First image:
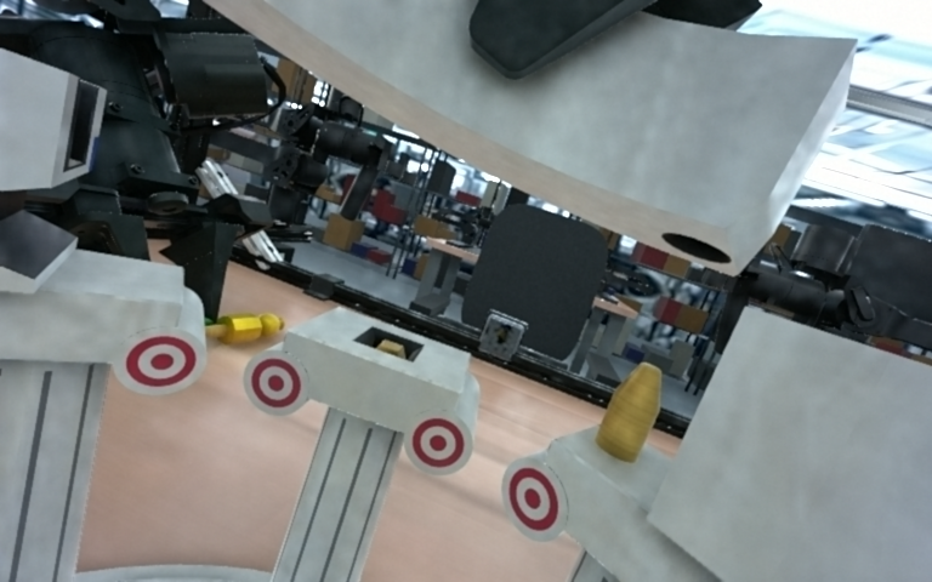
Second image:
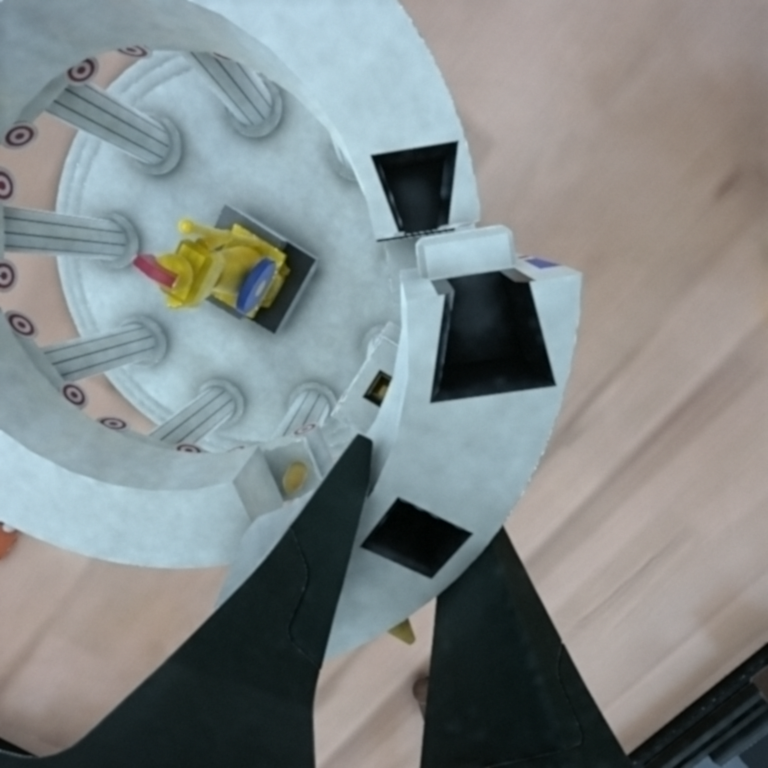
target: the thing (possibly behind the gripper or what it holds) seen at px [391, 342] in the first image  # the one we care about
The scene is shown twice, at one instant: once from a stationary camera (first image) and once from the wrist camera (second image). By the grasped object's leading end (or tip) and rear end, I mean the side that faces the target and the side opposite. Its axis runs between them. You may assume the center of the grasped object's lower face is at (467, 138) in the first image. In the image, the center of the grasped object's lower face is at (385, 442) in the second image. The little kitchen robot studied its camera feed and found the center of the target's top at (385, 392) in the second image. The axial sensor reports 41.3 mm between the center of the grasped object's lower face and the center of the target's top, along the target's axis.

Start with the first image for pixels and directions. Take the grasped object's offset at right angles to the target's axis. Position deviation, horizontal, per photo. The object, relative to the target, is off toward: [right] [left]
Right
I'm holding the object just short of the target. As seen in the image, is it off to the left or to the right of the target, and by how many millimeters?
To the right, 1.8 mm
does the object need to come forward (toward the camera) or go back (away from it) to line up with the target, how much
forward, 0.9 mm
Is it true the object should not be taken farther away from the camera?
Yes
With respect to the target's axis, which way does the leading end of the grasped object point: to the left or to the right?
left
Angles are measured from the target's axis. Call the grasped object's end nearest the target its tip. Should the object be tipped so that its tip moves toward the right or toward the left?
Its tip should move toward the right.
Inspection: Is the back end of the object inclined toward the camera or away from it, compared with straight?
The back end is inclined 4.1° away from the camera.
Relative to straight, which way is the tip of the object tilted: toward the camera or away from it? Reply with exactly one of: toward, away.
toward
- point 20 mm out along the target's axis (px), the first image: (422, 245)
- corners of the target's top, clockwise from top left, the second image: (381, 336), (437, 369), (388, 444), (334, 413)
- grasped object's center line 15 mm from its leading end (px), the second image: (385, 478)
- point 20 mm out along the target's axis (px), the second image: (385, 409)
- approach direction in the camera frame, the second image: [0.00, -0.26, 0.97]
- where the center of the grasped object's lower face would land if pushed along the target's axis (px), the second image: (385, 397)
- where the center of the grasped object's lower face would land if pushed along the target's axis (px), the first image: (400, 343)
